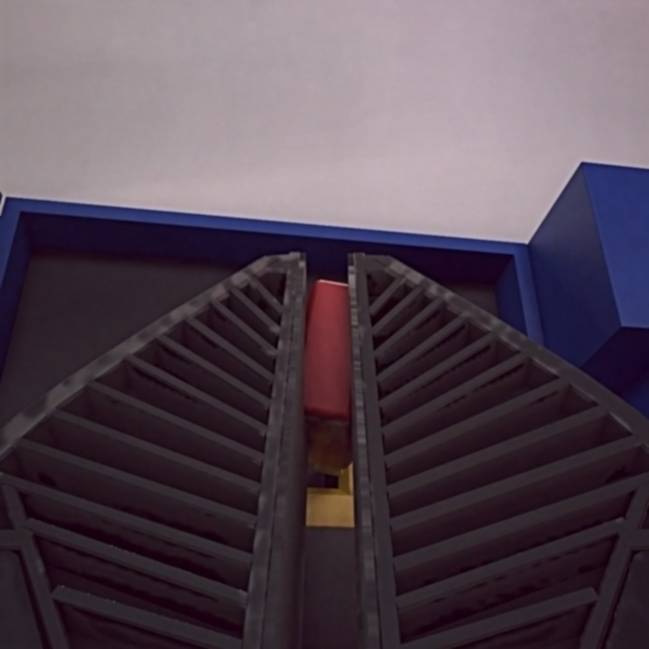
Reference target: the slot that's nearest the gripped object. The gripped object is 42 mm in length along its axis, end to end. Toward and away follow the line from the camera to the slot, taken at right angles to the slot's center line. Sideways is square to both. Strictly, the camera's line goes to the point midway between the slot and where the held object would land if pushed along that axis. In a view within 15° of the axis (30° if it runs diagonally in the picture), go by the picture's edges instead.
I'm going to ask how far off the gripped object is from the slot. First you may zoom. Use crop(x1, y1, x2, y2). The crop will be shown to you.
crop(240, 300, 550, 610)
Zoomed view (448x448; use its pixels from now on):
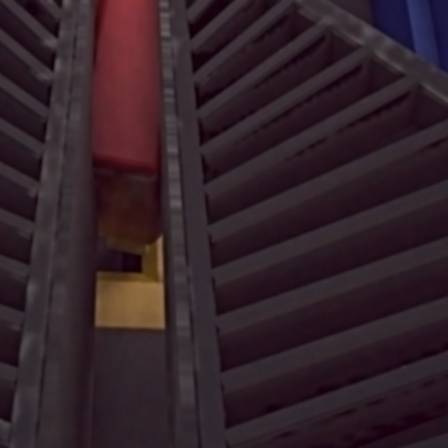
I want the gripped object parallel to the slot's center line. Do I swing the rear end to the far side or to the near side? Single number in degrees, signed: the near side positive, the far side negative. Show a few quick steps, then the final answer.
Leading end at [136, 202]
30 mm back along its center line: [134, 117]
If it were straight, that would be at [193, 76]
The difference has a component of 57.1 px to the near side
At about 10.15 px/mm, that's 57.1 / 10.15 = 5.6 mm
Its rear end leans asin(5.6 / 30) = 11° that way, so its leading end points to the far side
Answer: -11
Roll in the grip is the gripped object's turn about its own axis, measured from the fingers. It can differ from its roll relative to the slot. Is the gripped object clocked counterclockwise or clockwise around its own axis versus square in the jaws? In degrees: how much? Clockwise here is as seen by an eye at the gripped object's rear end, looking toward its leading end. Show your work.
Across its leading end, its midline runs from [117, 198] to [156, 205]
Square in the fingers, that would run from [117, 202] to [156, 202]
So it's rolled about 11° clockwise
Answer: clockwise, 11 degrees
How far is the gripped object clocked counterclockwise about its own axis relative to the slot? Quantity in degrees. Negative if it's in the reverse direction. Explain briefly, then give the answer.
Across its leading end, its midline runs from [117, 198] to [156, 205]
Matched to the slot, that would run from [117, 202] to [156, 202]
So it's rolled about 11° clockwise
Answer: -11
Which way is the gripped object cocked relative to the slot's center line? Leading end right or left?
right
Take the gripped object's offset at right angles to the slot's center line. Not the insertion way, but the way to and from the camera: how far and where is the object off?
1.0 mm too far from the camera
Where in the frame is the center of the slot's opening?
[118, 213]
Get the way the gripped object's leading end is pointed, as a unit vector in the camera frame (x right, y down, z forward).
[0.02, 0.39, 0.92]
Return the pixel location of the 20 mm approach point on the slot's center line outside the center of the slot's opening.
[149, 139]
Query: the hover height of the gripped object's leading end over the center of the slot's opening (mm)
2.7 mm
